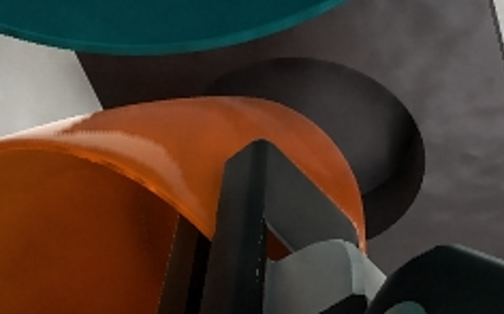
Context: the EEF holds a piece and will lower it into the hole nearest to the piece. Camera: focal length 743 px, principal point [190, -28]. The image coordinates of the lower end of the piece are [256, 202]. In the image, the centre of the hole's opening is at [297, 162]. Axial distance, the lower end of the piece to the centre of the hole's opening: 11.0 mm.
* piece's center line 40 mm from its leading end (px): [180, 281]
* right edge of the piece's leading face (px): [365, 229]
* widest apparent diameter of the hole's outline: 250 px
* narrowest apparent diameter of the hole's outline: 194 px
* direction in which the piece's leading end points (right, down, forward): [0.44, -0.09, 0.89]
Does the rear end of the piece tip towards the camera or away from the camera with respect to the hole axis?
towards
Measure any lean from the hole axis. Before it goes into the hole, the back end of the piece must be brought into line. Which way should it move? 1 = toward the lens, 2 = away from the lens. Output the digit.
2
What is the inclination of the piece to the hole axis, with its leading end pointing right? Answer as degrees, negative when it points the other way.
18
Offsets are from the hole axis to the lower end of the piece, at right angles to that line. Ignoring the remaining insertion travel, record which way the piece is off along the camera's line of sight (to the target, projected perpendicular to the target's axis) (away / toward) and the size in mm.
Away, 4.1 mm
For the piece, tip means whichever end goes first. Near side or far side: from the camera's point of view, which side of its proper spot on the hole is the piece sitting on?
Far side
